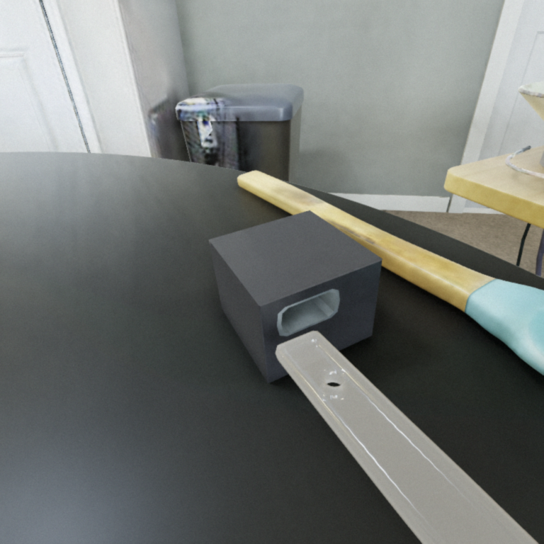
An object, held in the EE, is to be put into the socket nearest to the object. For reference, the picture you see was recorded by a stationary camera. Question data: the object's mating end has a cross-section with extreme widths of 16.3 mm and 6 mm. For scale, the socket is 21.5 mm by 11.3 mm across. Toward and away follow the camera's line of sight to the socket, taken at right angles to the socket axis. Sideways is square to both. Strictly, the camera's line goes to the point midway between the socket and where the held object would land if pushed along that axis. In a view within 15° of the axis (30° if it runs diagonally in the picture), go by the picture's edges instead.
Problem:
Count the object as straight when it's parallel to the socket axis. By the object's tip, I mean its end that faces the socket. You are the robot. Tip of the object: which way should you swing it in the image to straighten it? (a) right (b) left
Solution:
a

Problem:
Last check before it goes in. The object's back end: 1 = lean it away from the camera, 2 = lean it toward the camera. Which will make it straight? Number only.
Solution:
1

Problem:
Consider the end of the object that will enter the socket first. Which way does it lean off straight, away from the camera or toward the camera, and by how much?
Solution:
Away from the camera, 3°

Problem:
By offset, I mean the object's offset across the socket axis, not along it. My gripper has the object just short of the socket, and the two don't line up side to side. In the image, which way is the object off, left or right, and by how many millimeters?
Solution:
Left, 9.7 mm

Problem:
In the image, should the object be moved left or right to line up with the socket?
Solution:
Right

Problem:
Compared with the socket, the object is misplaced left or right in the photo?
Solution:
Left
